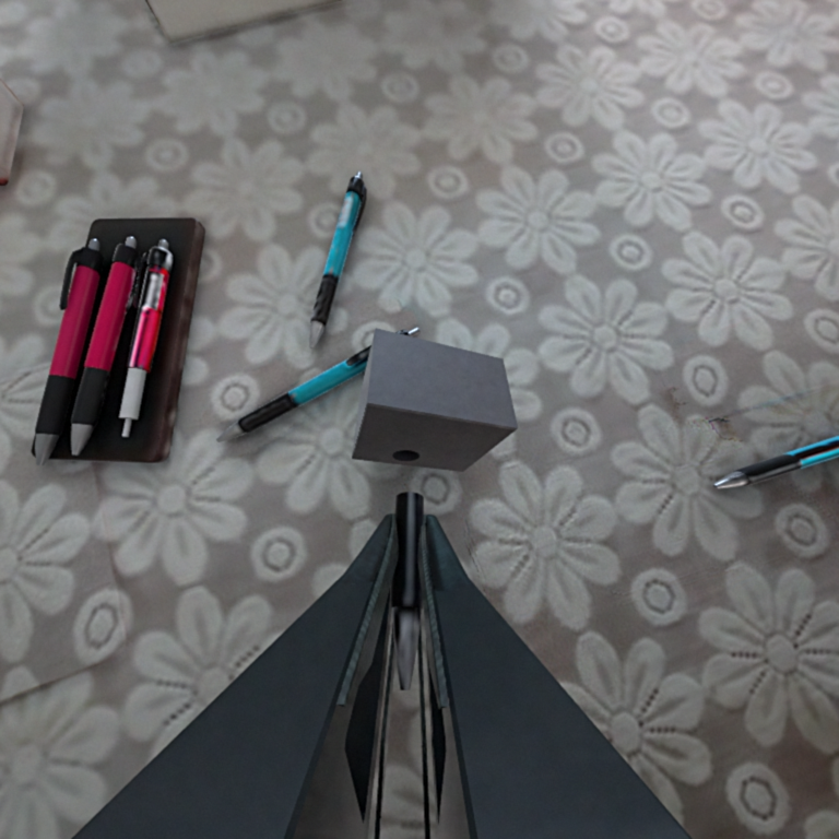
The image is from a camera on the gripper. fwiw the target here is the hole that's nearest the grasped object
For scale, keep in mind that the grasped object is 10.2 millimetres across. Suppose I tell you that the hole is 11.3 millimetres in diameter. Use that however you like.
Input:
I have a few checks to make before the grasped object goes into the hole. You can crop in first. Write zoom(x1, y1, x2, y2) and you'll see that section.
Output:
zoom(320, 430, 530, 640)
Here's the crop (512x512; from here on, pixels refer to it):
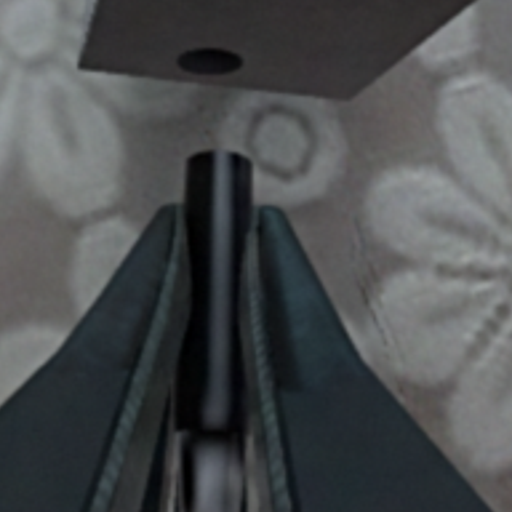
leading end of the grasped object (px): (218,165)
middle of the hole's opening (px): (210,62)
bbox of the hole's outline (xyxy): [176, 48, 243, 75]
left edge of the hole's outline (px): (176,61)
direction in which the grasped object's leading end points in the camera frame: [0.00, -0.76, 0.64]
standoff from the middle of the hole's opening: 19 mm
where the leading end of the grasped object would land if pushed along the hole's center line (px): (220,48)
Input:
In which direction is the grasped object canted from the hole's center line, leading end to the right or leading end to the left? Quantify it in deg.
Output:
right, 0.6°
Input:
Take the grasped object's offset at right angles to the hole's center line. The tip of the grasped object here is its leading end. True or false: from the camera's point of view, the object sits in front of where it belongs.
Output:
True
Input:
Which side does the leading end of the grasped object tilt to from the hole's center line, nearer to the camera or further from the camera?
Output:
further
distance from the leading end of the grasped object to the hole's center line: 6 mm
